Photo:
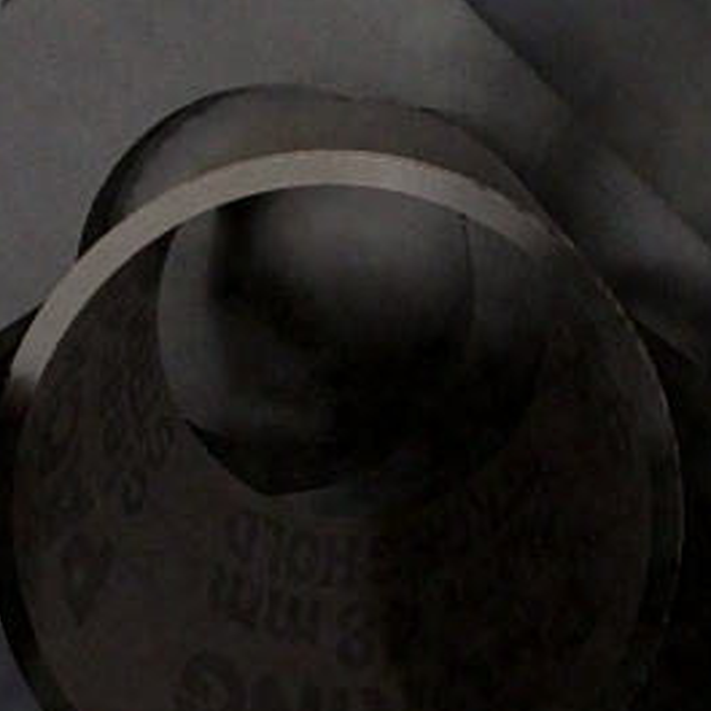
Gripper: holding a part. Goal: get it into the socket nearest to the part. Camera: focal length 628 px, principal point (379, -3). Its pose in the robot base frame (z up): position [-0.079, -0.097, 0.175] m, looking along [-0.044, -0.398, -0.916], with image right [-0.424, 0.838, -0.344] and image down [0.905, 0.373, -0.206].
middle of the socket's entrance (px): (273, 285)
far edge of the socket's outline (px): (215, 486)
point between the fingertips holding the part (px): (343, 333)
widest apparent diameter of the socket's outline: 411 px
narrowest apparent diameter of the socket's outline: 398 px
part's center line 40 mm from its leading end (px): (336, 460)
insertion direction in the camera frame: [0.01, 0.05, 1.00]
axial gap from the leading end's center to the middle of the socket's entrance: 10.1 mm
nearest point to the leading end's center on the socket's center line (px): (264, 306)
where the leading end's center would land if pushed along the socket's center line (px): (354, 295)
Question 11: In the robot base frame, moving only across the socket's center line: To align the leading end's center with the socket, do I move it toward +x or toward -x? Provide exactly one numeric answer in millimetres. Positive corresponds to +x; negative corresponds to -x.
5.6
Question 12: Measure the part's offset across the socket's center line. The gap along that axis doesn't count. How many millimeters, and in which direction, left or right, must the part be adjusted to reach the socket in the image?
17.1 mm, left
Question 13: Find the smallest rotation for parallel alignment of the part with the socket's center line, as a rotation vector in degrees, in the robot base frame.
[1, -1, 0]
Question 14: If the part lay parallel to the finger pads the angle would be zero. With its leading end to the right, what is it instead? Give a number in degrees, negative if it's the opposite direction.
2.4
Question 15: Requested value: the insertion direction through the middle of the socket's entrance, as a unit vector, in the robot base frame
[0.00, -0.37, -0.93]
